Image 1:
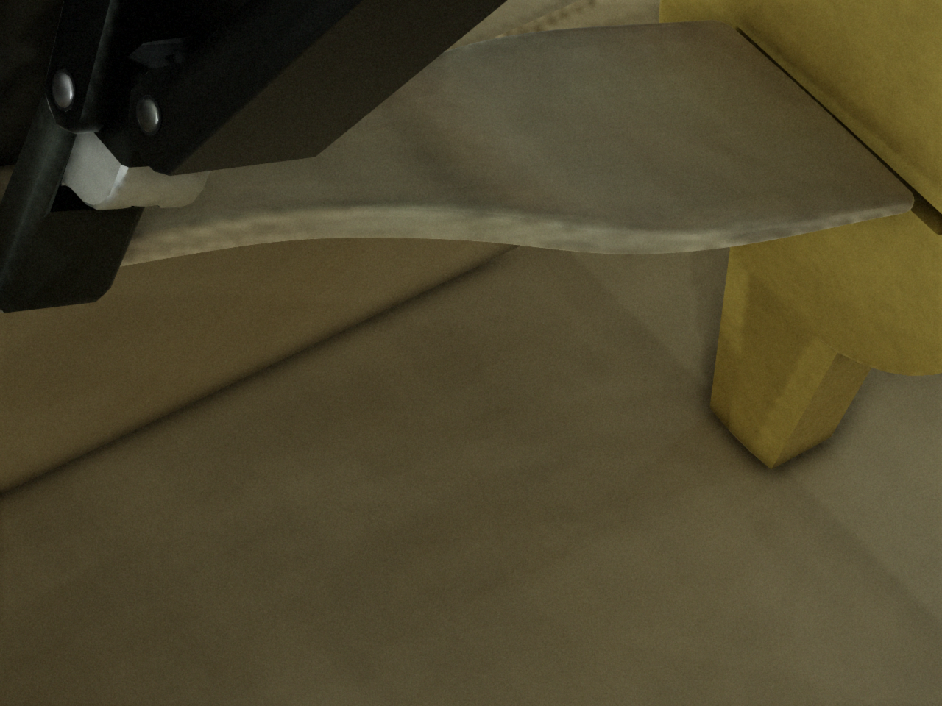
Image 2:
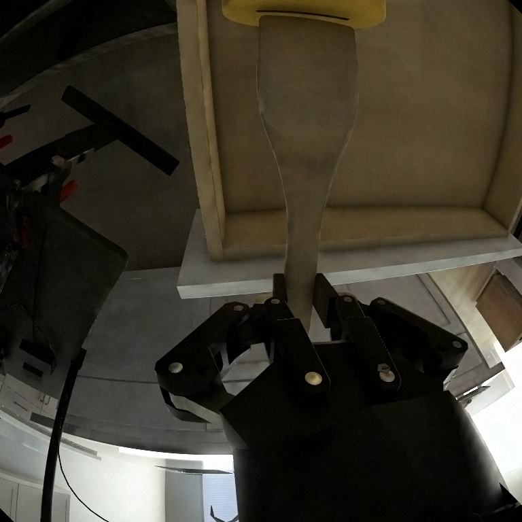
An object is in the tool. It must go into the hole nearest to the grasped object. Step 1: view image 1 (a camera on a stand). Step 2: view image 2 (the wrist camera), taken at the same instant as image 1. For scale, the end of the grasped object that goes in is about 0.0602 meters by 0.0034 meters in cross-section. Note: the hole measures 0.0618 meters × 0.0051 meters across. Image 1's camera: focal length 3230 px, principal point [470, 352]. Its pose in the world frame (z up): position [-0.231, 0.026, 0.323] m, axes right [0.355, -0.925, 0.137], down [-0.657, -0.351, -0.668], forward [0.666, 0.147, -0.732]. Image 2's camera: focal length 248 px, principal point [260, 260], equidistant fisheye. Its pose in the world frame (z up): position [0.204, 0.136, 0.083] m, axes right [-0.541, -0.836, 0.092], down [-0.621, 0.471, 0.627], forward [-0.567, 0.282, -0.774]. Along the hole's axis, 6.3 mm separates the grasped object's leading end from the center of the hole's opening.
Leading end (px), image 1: [820, 111]
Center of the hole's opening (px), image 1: [834, 128]
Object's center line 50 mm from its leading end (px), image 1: [627, 139]
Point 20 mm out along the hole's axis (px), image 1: [757, 165]
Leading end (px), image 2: [308, 18]
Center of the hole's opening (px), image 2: [304, 13]
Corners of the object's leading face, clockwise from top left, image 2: [263, 13], [351, 25], [349, 27], [263, 15]
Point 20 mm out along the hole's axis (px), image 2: [304, 39]
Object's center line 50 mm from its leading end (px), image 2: [309, 86]
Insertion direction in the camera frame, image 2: [-0.03, -0.77, -0.63]
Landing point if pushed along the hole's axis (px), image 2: [308, 10]
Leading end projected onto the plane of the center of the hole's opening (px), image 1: [845, 100]
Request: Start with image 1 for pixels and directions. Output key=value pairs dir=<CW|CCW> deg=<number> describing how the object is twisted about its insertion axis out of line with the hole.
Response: dir=CCW deg=3.1
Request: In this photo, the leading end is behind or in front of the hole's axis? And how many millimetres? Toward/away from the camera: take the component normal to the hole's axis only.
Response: In front, 6.7 mm
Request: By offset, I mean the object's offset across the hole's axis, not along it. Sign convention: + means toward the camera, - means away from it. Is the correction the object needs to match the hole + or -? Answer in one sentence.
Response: The correction is -.
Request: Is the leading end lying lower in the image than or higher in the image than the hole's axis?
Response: Higher
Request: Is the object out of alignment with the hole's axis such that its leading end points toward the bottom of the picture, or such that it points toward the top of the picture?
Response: Down
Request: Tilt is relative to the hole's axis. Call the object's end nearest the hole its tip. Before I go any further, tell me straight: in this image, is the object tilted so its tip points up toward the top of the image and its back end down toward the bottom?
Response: No
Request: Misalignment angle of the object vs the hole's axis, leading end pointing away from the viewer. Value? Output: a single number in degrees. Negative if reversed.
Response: 10.7
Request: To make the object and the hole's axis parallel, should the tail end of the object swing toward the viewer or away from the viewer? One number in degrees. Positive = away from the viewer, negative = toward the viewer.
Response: 10.7
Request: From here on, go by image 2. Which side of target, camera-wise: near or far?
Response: Near.
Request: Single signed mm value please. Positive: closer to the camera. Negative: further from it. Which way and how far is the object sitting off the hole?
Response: 7.3
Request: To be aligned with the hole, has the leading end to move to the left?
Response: Yes
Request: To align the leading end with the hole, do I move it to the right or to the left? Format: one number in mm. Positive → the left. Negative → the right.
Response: 2.4
